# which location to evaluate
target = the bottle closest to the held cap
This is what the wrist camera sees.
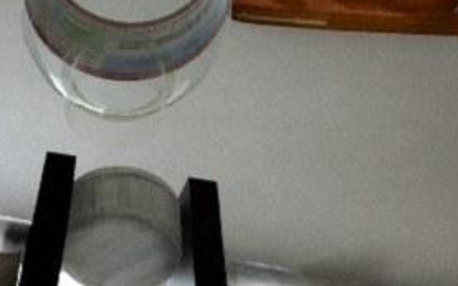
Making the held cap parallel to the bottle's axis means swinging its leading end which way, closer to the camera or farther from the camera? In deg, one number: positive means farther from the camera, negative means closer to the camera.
-6

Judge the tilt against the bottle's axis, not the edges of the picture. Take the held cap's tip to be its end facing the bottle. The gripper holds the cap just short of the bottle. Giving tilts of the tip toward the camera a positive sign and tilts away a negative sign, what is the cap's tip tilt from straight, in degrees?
-6°

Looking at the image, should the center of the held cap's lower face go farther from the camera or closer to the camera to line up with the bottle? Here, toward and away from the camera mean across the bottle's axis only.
closer

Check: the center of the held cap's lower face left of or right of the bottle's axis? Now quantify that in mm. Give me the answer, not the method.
right, 3.4 mm

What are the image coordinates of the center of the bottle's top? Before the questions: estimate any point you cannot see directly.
(117, 80)

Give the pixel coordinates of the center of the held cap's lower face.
(120, 211)

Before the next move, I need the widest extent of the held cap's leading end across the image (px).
118 px

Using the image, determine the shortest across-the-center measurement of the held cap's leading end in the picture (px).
84 px

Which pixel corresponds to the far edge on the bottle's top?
(114, 122)

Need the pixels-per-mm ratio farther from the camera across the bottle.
3.1

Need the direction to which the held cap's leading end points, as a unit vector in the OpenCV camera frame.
[0.05, -0.62, 0.79]

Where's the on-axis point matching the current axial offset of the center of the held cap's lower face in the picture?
(109, 165)

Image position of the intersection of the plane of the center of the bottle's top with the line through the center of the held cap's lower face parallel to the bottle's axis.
(126, 125)
